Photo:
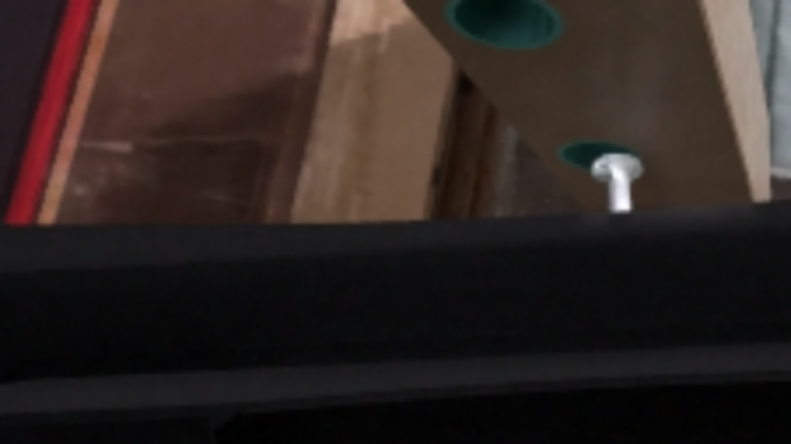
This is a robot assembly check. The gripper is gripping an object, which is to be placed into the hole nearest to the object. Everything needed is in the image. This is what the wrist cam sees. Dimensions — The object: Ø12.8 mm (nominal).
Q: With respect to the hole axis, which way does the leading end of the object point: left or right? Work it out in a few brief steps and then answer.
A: Leading end at (616, 165)
10 mm back along its center line: (620, 211)
If it were straight, that would be at (613, 213)
The difference has a component of 6.5 px right
At about 5.12 px/mm, that's 6.5 / 5.12 = 1.3 mm
Its rear end leans asin(1.3 / 10) = 7° that way, so its leading end points left
Final answer: Left
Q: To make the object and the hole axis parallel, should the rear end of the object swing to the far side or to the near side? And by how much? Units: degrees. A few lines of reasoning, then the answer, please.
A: If it were straight, the object would be seen about 70° from end-on
It's seen about 62° from end-on
Its rear end leans 70 - 62 = 8° to the near side, so its leading end points to the far side
Final answer: Far side, 8°
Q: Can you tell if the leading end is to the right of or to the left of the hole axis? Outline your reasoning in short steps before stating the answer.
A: Leading end at (616, 165), hole at (599, 156)
Gap along the axis ≈ 1.9 mm
Pushed straight in, it lands at (617, 157)
Its miss has a component of 18.3 px right
Scale that way ≈ 4.9 px/mm
Offset = 18.3 / 4.9 = 3.7 mm
Final answer: Right
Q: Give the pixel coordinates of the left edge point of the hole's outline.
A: (562, 153)
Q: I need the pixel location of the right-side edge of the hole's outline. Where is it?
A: (635, 160)
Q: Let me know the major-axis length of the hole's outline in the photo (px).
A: 72 px
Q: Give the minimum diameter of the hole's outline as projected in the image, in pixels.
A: 25 px
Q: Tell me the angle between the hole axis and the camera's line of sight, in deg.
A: 70°
